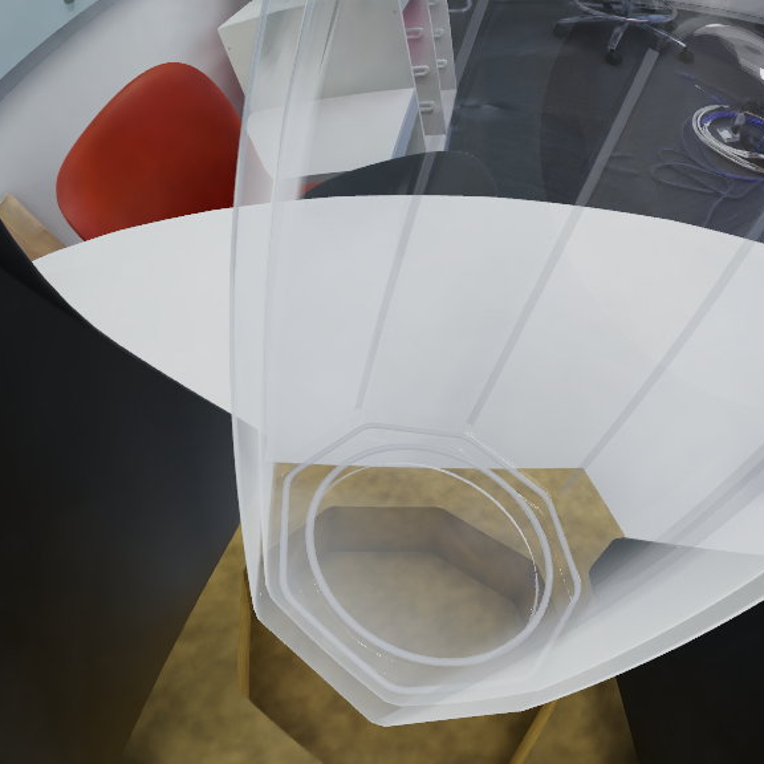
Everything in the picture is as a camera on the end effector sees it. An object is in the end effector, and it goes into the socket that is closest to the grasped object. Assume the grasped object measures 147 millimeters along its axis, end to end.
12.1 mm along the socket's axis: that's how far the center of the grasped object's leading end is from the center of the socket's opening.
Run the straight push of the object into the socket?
No. Swing the object's rear end 9° left and 7° farther from the camera, pivoting on its leading end. Move the object 8.0 mm closer to the camera. Then guide it straight in.
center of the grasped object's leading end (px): (424, 561)
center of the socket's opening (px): (407, 623)
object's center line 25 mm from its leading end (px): (469, 489)
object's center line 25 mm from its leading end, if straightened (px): (449, 470)
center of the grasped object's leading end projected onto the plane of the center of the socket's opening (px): (415, 594)
